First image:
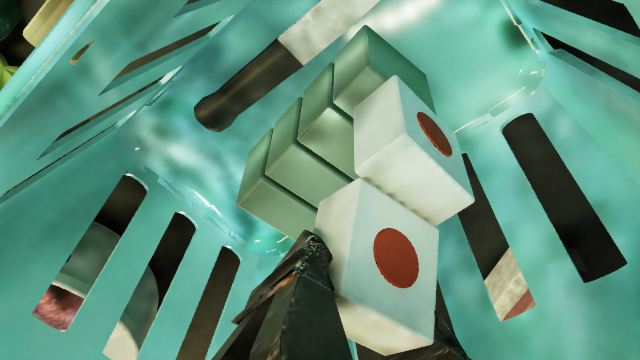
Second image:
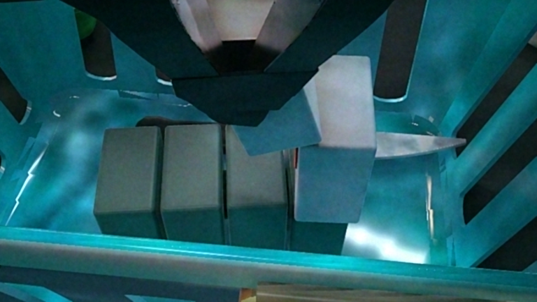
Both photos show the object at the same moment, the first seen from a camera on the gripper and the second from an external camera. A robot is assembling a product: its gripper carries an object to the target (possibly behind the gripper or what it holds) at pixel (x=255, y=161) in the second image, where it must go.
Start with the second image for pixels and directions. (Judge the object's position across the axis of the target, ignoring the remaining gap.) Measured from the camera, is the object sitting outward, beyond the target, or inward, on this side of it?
Inward

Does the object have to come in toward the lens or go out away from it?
out

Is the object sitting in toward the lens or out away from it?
in

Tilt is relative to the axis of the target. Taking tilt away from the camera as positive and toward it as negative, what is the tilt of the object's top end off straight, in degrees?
-4°

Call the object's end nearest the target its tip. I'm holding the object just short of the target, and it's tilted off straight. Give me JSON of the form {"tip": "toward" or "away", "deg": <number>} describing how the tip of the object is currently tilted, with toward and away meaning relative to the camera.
{"tip": "away", "deg": 4}

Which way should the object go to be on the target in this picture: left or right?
left

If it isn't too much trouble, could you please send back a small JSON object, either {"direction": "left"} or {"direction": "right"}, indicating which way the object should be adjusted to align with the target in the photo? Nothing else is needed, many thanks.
{"direction": "left"}

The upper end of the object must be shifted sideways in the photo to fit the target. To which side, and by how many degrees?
Right, 16°

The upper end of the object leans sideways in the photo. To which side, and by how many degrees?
Left, 16°

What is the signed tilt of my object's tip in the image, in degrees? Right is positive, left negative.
16°
